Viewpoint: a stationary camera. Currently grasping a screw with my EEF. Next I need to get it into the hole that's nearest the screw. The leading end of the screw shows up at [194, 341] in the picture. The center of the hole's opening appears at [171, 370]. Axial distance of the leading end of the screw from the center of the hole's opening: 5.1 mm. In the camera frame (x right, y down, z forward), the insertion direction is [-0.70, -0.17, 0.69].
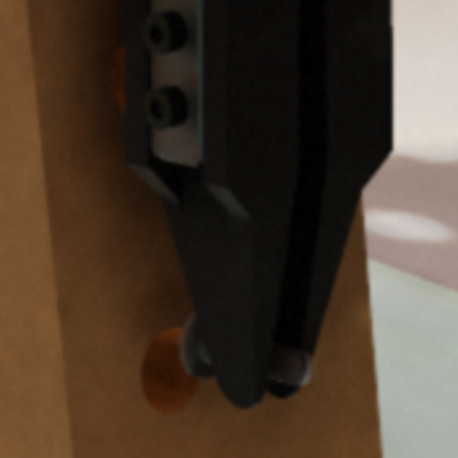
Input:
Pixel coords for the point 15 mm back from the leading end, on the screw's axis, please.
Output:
[271, 361]
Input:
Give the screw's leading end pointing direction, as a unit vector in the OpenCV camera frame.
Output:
[-0.70, -0.17, 0.69]
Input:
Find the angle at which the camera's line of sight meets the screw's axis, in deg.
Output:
45 degrees
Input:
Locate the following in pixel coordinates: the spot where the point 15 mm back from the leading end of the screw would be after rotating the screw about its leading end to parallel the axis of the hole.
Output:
[271, 361]
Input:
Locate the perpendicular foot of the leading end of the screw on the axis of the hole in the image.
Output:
[196, 377]
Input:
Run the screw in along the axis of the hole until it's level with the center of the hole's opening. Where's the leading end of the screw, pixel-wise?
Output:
[169, 334]
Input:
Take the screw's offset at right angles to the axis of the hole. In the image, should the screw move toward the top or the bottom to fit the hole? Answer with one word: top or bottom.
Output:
bottom
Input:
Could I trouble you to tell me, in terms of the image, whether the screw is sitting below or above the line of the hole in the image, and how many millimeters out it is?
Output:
Above, 5 mm
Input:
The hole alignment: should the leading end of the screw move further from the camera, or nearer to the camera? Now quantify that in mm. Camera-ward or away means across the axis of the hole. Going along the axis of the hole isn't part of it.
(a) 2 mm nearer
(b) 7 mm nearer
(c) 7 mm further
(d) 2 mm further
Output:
d
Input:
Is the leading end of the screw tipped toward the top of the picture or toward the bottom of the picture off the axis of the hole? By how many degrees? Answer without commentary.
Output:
0 degrees
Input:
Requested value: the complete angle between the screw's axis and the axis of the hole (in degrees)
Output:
0 degrees
